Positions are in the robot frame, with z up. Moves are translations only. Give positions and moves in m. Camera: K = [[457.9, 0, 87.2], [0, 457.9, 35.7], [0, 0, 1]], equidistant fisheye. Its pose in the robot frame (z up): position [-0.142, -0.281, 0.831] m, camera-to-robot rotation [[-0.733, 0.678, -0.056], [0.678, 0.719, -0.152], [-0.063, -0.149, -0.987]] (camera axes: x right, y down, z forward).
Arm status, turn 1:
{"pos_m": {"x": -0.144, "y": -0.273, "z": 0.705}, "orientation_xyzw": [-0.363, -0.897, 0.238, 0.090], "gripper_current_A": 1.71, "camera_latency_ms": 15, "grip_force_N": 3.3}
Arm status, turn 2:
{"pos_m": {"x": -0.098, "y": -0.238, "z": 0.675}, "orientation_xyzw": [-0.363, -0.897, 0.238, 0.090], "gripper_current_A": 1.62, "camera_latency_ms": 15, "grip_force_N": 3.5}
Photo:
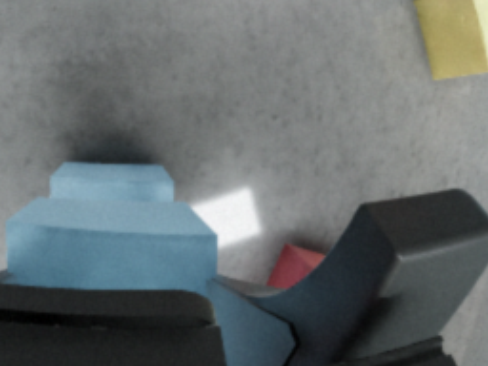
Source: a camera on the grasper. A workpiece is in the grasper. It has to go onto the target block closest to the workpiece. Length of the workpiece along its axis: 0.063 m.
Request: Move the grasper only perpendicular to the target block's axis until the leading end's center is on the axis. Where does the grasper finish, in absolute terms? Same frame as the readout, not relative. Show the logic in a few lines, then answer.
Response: Now at {"x": -0.098, "y": -0.238, "z": 0.675}
Move by {"x": -0.001, "y": -0.001, "z": 0.000}
x: -0.098 - 0.001 = -0.099
y: -0.238 - 0.001 = -0.239
z: 0.675 + 0.000 = 0.675
Answer: {"x": -0.099, "y": -0.239, "z": 0.675}

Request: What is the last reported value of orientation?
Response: [-0.363, -0.897, 0.238, 0.090]
